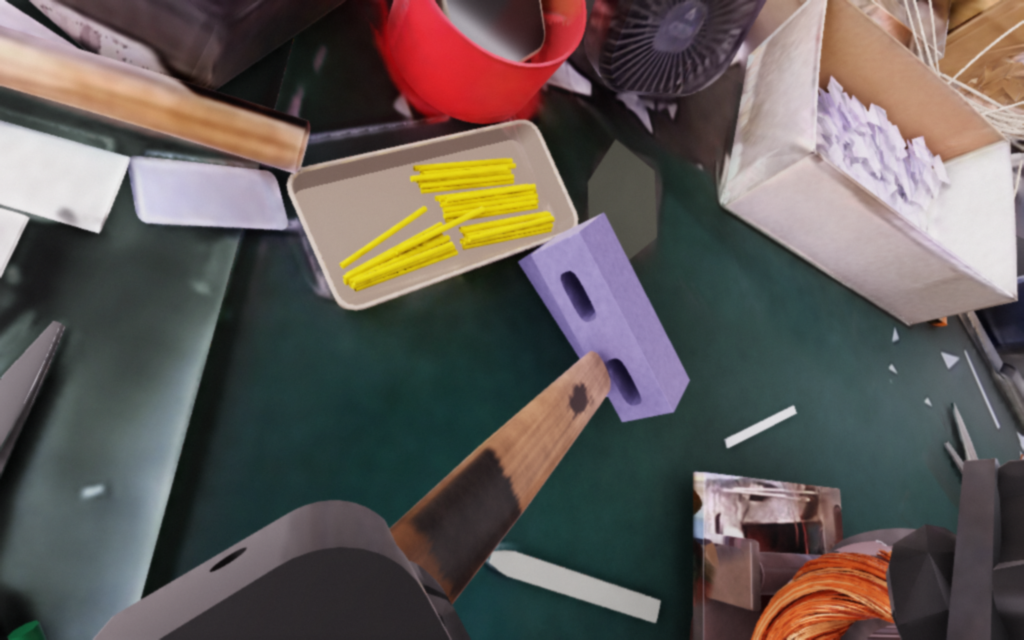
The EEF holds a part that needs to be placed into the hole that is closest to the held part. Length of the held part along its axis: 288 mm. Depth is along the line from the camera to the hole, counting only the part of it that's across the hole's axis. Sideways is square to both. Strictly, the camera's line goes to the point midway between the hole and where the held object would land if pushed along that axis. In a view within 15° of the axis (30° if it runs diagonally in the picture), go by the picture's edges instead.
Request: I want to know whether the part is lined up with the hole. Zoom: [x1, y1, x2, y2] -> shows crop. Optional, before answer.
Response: [480, 270, 700, 490]
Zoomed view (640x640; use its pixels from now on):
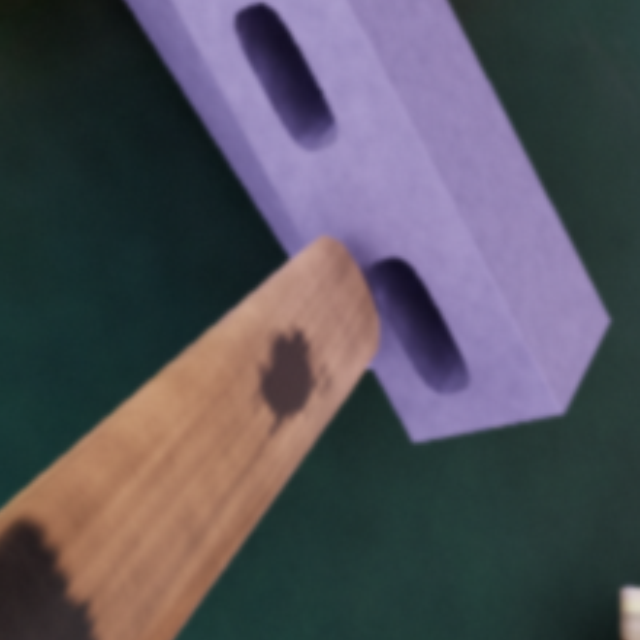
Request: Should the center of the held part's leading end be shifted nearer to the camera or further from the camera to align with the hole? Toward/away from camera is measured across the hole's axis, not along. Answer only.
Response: Further
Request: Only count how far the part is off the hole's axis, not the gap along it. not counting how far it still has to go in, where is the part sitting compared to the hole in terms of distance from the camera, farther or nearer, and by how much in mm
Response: nearer, 1 mm
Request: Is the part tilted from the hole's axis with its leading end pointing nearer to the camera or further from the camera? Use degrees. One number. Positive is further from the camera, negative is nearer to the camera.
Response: 9
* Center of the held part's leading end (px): (360, 280)
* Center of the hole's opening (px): (419, 326)
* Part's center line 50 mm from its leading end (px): (245, 405)
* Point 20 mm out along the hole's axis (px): (376, 390)
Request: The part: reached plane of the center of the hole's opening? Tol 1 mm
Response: Yes
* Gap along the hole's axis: 1 mm
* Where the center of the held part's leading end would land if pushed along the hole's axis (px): (361, 279)
